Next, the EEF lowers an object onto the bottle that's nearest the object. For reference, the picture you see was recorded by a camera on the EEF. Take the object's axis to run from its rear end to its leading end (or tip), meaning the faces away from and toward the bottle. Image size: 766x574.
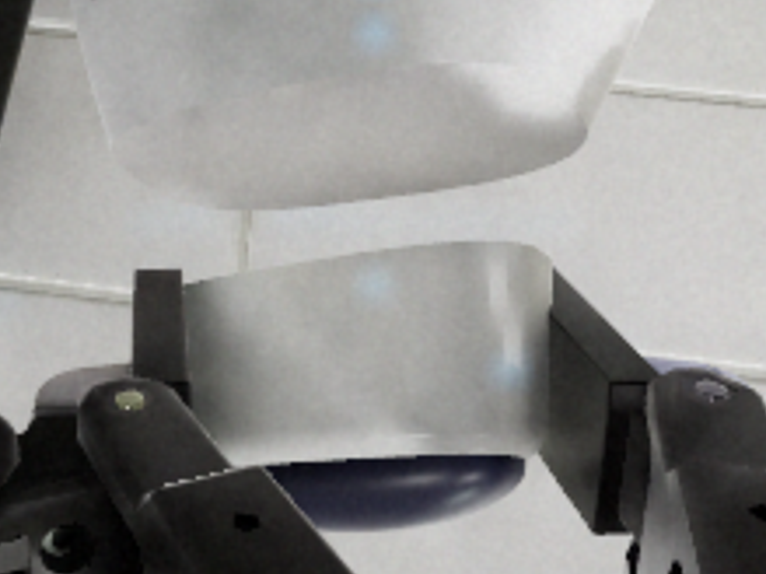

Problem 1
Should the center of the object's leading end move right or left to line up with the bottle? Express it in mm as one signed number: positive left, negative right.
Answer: 2.3
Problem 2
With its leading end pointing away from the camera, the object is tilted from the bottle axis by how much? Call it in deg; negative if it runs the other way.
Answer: -7
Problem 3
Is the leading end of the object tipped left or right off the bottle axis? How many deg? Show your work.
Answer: Leading end at (341, 284)
30 mm back along its center line: (360, 496)
If it were straight, that would be at (331, 492)
The difference has a component of 29.0 px right
At about 7.41 px/mm, that's 29.0 / 7.41 = 3.9 mm
Its rear end leans asin(3.9 / 30) = 7° that way, so its leading end points left
Answer: left, 7°
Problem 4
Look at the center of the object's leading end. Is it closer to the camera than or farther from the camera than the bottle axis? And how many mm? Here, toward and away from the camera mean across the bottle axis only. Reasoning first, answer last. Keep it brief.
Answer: Leading end at (341, 284), bottle at (331, 148)
Gap along the axis ≈ 6.7 mm
Pushed straight on, it lands at (343, 242)
Its miss has a component of 92.6 px farther from the camera
Scale that way ≈ 2.93 px/mm
Offset = 92.6 / 2.93 = 31.6 mm
Answer: farther, 31.6 mm
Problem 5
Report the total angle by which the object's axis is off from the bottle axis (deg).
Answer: 10°
